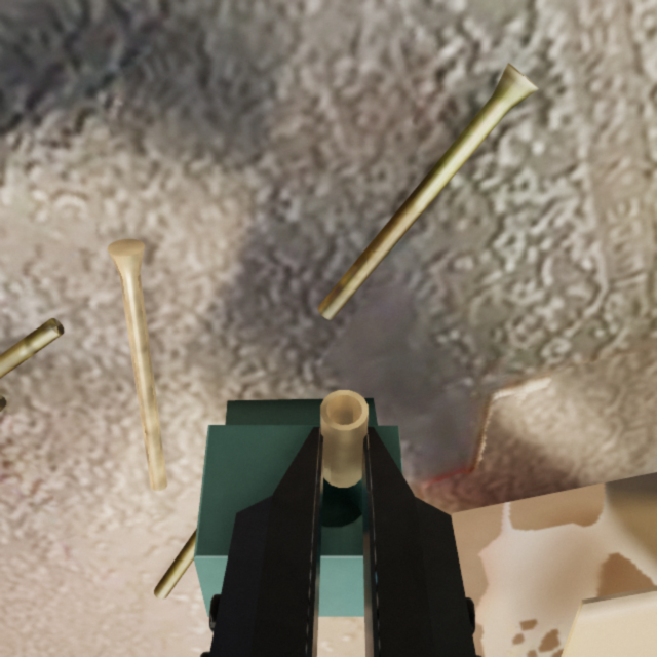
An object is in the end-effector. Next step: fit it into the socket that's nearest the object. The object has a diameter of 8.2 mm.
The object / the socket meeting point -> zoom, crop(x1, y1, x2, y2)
crop(230, 290, 450, 510)
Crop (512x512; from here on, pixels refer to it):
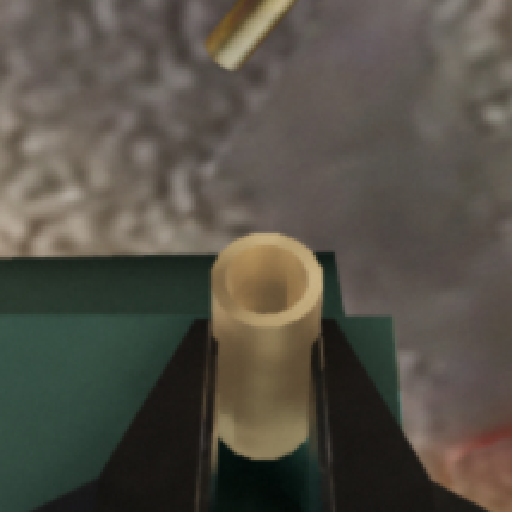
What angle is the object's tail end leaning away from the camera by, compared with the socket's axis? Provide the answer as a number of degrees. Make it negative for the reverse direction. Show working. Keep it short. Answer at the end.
If it were straight, the object would be seen about 31° from end-on
It's seen about 29° from end-on
Its tail end leans 31 - 29 = 2° nearer to the camera, so its leading end points further from the camera
So: -2
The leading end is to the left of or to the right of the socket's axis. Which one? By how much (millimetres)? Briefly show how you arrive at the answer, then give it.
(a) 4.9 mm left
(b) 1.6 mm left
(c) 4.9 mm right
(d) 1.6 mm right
Leading end at [263, 414], socket at [239, 475]
Gap along the axis ≈ 2.7 mm
Pushed straight in, it lands at [262, 431]
Its miss has a component of 19.5 px to the right
Scale that way ≈ 12.01 px/mm
Offset = 19.5 / 12.01 = 1.6 mm
So: d
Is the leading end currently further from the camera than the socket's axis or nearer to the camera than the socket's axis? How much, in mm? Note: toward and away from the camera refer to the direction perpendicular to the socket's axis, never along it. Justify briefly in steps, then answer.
Leading end at [263, 414], socket at [239, 475]
Gap along the axis ≈ 2.7 mm
Pushed straight in, it lands at [262, 431]
Its miss has a component of 45.0 px further from the camera
Scale that way ≈ 10.54 px/mm
Offset = 45.0 / 10.54 = 4.3 mm
So: 4.3 mm further
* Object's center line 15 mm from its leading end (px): [265, 319]
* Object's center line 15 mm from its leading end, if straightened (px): [270, 312]
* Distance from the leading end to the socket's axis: 4.6 mm
